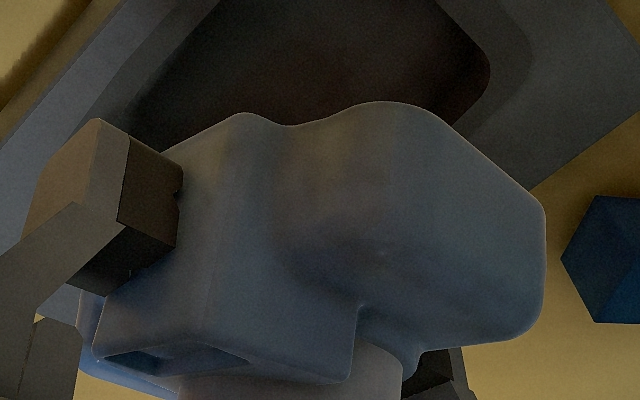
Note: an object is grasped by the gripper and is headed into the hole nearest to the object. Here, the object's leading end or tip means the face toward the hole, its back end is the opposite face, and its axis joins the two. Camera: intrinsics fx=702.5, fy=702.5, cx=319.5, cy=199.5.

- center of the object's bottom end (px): (287, 207)
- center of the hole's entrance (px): (274, 142)
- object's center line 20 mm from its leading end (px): (269, 308)
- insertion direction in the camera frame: [-0.13, -0.64, 0.76]
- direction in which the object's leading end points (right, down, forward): [0.14, -0.87, 0.47]
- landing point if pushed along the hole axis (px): (277, 140)
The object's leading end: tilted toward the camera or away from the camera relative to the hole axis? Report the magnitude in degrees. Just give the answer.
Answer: toward, 21°
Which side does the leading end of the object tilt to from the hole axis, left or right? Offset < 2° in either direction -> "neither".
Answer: right
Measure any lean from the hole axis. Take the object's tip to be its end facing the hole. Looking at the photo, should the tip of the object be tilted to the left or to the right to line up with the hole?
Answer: To the left.
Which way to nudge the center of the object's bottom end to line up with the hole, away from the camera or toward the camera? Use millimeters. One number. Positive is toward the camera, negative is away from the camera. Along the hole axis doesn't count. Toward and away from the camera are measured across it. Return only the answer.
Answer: 0
